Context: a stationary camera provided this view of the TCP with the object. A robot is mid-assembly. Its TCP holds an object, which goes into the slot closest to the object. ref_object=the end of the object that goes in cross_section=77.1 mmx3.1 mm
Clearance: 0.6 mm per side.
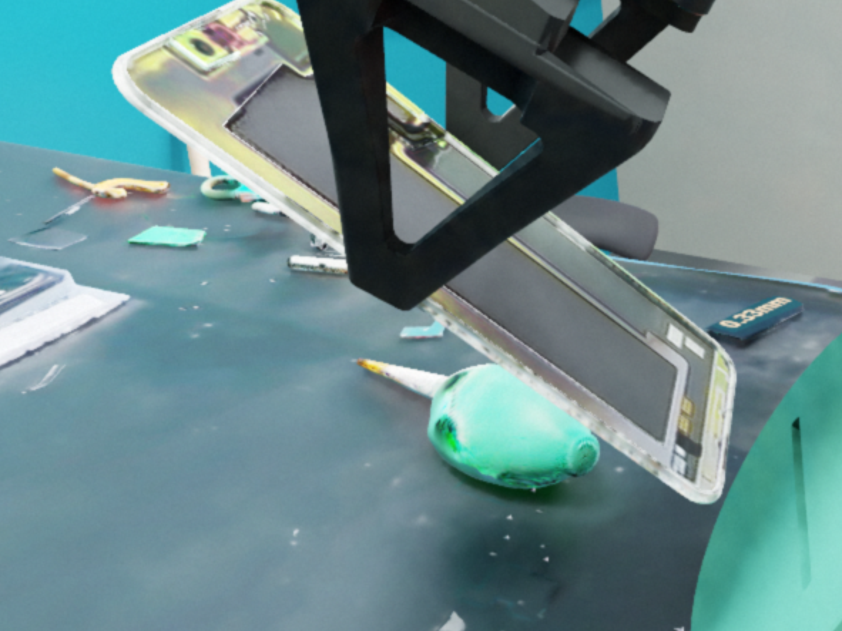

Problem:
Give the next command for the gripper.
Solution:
Tilt the object's tail end 9 degrees down in the image and 3 degrees away from the camera, pivoting on its leading end. Roll it 2 degrees counterclockwise, as seen from its tail end. Move the object 6 mm down in the image and 6 mm towards the camera. Then guide it straight in.

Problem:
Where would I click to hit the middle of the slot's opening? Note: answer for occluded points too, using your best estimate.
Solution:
(800, 495)

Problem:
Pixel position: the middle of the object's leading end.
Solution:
(730, 433)

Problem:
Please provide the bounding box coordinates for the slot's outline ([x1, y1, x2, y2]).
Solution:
[791, 415, 811, 593]

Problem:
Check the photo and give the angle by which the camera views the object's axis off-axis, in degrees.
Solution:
71 degrees

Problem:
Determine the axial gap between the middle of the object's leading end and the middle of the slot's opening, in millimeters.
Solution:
25 mm

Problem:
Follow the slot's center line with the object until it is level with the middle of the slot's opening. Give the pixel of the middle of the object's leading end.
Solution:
(803, 471)
